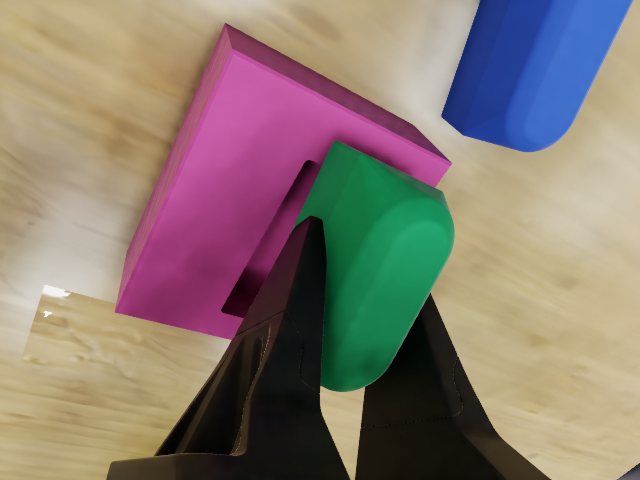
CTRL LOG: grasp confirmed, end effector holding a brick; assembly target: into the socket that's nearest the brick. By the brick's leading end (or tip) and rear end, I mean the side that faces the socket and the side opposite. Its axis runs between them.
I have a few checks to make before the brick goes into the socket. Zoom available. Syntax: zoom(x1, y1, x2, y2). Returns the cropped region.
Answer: zoom(180, 30, 550, 400)
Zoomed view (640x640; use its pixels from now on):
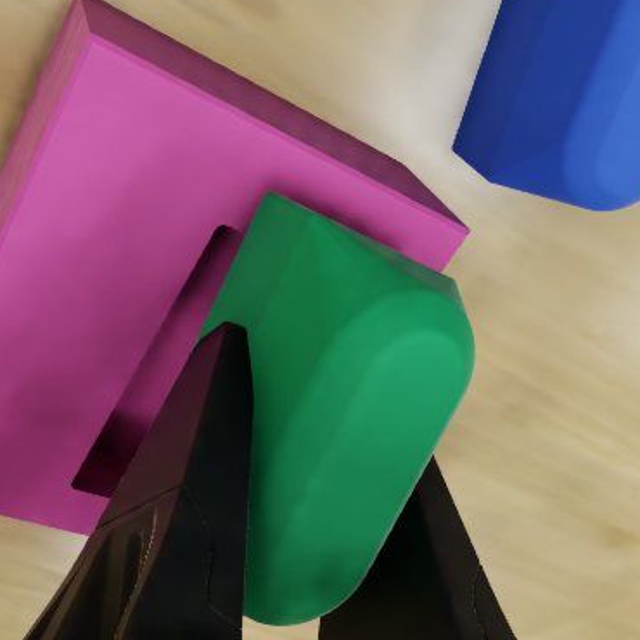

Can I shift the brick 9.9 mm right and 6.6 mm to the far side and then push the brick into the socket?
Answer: No. That move goes the wrong way. Swing the brick's rear end 11.7° left and 7.5° to the far side, pivoting on its leading end. Move the brick 9.9 mm left and 6.6 mm to the far side. Then guide it straight in.

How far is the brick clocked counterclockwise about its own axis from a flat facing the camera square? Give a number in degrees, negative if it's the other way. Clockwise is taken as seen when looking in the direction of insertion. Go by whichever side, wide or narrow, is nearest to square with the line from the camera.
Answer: +22.4
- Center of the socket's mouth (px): (213, 391)
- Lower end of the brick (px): (261, 377)
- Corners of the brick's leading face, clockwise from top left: (266, 188), (402, 253), (257, 535), (119, 503)
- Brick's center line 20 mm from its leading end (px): (306, 423)
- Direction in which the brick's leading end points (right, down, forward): [-0.36, -0.37, 0.86]
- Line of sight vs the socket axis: 37.4°
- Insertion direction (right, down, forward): [-0.21, -0.55, 0.81]
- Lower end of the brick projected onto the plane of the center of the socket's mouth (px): (250, 350)
